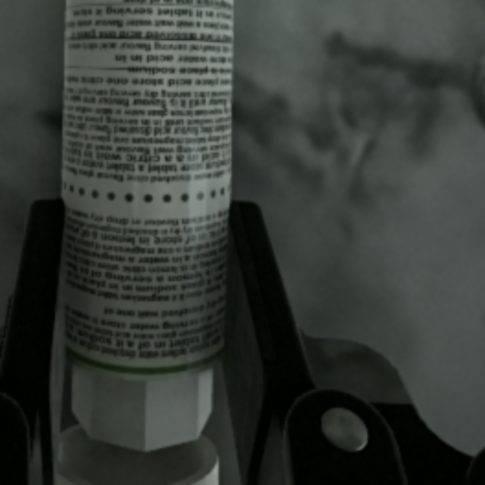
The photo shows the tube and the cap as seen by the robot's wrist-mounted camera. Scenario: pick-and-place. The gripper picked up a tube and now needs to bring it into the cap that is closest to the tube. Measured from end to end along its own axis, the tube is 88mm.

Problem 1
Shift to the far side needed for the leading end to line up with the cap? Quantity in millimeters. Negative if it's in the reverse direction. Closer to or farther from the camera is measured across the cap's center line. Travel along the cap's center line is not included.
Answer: -0.3
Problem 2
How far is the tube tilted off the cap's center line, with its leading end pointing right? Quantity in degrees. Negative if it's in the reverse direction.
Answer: 0
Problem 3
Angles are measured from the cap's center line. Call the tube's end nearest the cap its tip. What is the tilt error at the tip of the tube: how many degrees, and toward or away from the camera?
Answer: 7° away from the camera
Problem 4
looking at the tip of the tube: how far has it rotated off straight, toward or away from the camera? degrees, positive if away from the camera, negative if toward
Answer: +7°
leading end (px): (141, 411)
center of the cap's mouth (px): (132, 450)
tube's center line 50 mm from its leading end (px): (147, 116)
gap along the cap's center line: 6.0 mm
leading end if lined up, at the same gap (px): (132, 411)
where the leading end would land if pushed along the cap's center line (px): (141, 449)
